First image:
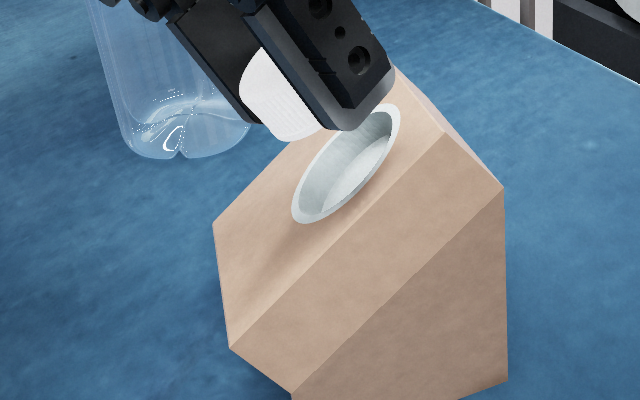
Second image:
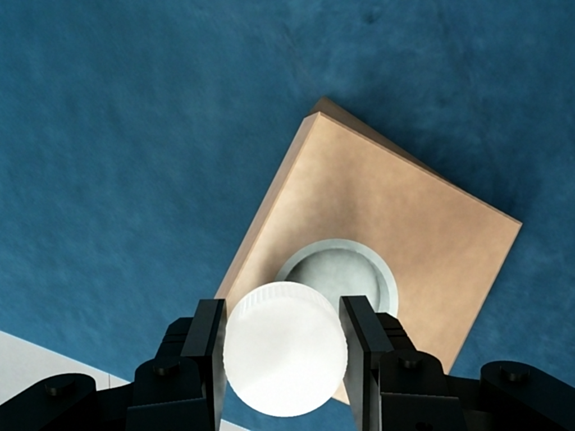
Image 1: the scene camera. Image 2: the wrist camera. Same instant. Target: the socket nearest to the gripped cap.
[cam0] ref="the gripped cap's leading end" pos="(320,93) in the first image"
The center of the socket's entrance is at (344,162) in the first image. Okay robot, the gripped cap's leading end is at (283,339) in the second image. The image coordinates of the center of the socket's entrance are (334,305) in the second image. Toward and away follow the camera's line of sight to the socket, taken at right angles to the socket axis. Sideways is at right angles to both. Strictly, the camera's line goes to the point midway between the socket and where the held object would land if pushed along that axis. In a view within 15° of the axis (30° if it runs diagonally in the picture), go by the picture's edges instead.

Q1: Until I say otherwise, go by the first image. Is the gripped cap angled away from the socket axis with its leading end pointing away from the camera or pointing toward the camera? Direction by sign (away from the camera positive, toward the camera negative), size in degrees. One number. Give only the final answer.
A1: 7

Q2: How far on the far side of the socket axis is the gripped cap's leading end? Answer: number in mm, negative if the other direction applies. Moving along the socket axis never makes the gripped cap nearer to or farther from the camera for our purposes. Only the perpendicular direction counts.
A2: -19

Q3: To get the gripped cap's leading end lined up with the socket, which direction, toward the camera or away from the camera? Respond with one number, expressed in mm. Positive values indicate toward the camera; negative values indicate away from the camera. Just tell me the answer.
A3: -19

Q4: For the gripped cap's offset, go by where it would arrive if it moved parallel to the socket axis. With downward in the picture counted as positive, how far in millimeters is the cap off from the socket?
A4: -10 mm

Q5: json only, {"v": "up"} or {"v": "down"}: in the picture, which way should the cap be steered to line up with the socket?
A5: {"v": "down"}

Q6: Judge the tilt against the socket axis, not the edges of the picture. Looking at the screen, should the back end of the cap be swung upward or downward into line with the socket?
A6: downward
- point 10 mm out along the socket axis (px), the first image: (319,140)
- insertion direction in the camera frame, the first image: [0.71, 0.60, 0.37]
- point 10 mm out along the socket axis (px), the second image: (343,312)
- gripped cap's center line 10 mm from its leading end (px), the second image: (285,351)
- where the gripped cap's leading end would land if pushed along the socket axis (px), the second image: (269,316)
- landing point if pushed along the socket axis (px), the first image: (387,153)

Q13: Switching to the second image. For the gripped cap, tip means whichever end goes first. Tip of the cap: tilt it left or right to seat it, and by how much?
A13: Left by 8°
